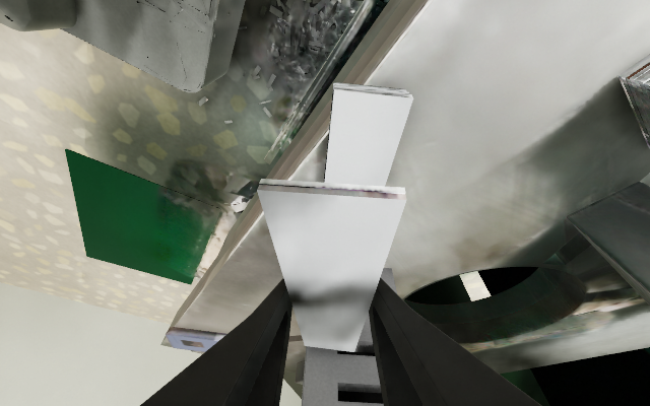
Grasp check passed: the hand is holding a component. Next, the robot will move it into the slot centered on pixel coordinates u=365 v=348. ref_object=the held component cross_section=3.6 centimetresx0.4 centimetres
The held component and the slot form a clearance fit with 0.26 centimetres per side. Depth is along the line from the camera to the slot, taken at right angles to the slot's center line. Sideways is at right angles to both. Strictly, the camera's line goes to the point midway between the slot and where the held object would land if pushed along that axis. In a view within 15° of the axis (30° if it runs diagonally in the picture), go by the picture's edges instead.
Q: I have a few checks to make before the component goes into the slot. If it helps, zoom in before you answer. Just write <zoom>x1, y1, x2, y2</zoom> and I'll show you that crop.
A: <zoom>240, 200, 440, 400</zoom>
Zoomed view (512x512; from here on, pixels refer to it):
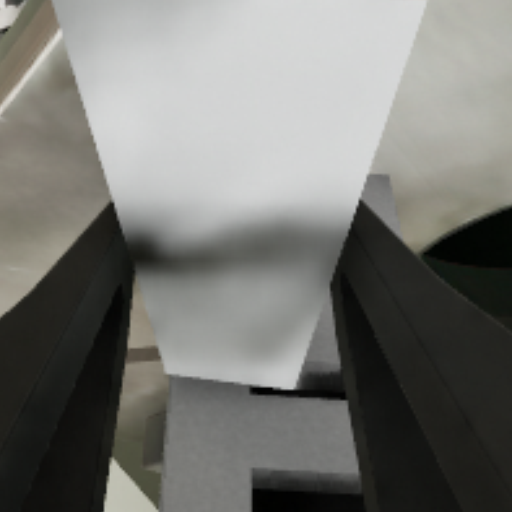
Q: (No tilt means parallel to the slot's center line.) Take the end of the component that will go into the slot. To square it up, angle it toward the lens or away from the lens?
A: Toward the lens
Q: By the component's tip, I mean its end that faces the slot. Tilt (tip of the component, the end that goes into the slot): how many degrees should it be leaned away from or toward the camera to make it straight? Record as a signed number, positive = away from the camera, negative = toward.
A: -6°
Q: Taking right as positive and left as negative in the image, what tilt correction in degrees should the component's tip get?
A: -3°
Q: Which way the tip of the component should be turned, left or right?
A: It should be turned to the left.
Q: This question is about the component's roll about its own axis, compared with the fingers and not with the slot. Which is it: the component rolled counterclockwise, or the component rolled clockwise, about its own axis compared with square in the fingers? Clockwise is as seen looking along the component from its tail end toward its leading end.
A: clockwise
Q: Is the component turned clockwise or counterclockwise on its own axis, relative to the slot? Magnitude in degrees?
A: clockwise, 5 deg
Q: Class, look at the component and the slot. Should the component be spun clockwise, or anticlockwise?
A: anticlockwise
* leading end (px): (229, 373)
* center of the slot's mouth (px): (321, 380)
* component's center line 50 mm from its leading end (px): (230, 316)
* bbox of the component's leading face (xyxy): [165, 357, 294, 390]
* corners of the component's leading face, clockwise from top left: (168, 357), (294, 373), (293, 390), (165, 373)
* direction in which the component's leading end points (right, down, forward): [0.01, 0.70, 0.71]
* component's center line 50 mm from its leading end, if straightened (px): (251, 300)
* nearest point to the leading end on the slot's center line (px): (323, 377)
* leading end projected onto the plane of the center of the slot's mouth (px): (229, 375)
